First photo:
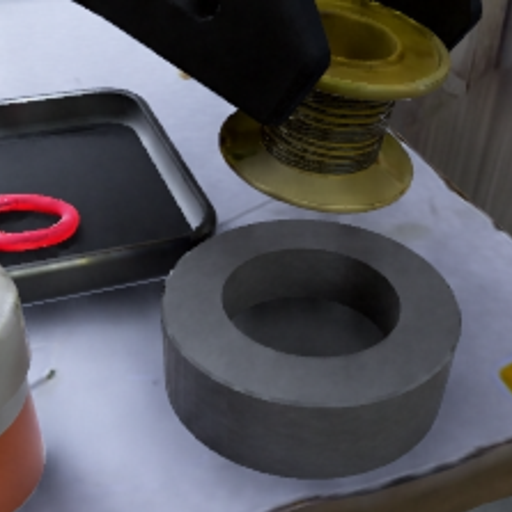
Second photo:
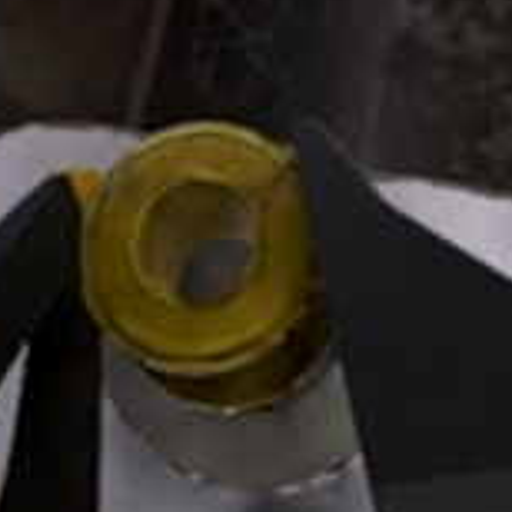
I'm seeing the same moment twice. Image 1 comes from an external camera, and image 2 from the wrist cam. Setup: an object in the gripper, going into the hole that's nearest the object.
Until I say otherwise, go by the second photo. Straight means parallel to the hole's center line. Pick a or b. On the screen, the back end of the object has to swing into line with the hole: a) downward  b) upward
a
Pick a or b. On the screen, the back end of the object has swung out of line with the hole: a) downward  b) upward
b
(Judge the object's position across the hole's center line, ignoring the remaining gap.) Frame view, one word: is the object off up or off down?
down
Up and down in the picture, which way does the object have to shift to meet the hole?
Up
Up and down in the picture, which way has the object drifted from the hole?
Down
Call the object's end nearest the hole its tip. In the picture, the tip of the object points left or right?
right
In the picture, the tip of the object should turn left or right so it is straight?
left
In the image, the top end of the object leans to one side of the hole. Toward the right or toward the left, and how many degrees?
Toward the left, 4°
